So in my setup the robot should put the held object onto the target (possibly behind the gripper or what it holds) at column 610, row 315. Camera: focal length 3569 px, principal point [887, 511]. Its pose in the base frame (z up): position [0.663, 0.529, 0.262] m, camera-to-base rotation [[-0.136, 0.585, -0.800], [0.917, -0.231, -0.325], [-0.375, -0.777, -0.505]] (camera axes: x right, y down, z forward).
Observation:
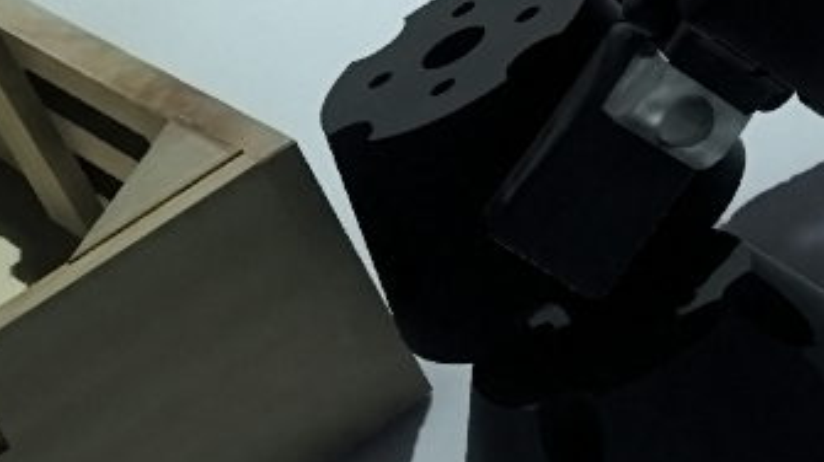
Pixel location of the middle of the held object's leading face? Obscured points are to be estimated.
[571, 237]
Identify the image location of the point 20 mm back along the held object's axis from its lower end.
[509, 137]
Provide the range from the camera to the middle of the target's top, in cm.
54.9 cm
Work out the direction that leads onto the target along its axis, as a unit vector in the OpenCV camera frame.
[0.38, 0.78, 0.50]
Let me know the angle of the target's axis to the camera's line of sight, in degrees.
64.5
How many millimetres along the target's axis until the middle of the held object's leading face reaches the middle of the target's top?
3.0 mm
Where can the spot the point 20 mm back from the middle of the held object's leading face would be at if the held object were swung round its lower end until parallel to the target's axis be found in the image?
[517, 133]
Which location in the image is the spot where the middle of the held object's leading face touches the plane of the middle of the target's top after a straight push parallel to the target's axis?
[579, 253]
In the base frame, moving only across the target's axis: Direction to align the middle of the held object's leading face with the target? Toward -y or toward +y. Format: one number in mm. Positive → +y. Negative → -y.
10.8
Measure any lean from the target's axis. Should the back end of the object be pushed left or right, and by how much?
Right, 4.1°
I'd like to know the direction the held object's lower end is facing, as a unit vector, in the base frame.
[-0.02, 0.07, -1.00]
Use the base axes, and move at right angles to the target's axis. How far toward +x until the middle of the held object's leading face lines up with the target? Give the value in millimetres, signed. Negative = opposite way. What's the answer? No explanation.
23.4
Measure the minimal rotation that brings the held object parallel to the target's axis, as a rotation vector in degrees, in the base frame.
[-4, -1, 0]
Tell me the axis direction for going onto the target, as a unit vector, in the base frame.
[0.00, 0.00, -1.00]
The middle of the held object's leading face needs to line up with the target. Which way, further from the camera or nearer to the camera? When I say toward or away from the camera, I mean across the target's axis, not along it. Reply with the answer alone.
Nearer
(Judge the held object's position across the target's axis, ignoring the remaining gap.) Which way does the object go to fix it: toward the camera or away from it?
Toward the camera, 25.8 mm.
